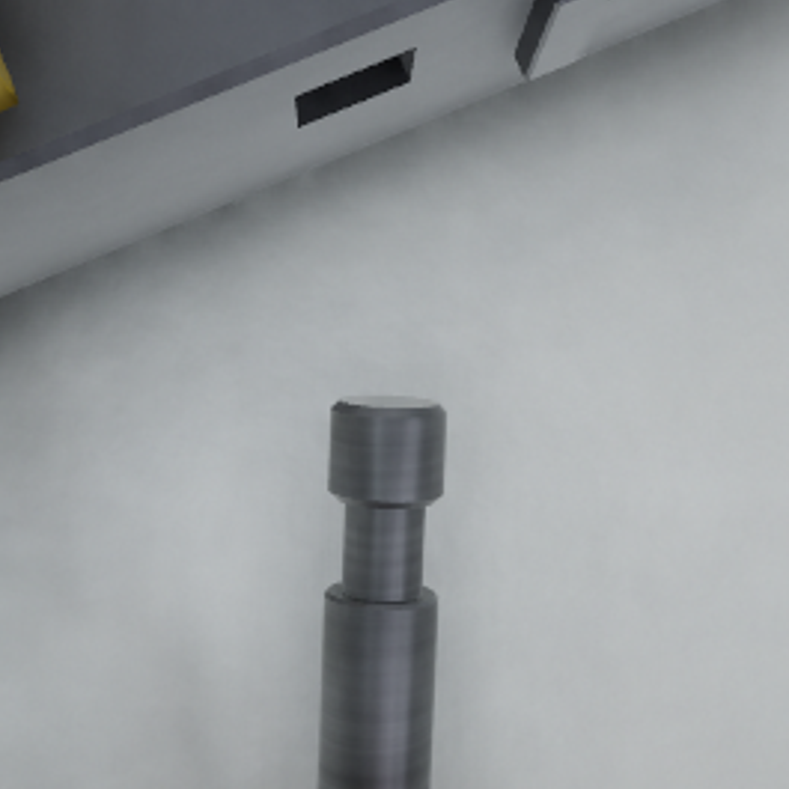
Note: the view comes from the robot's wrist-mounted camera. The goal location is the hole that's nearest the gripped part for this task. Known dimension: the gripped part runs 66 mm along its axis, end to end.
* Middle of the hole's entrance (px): (354, 88)
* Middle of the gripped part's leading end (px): (389, 401)
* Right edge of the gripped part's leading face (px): (447, 403)
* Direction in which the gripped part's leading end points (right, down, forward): [0.04, -0.99, -0.09]
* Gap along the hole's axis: 22.8 mm
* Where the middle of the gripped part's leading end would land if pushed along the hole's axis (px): (261, 98)
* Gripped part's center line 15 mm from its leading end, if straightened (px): (475, 605)
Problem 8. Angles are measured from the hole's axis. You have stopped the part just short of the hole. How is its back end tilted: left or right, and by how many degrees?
Left, 25°
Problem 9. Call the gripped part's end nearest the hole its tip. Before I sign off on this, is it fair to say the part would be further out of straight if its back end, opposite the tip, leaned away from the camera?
Yes
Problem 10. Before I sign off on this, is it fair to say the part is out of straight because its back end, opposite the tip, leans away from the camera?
Yes
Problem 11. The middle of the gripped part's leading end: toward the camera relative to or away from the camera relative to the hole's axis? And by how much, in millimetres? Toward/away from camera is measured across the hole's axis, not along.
8.4 mm toward
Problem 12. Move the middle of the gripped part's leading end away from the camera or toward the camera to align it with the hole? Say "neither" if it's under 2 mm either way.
Away
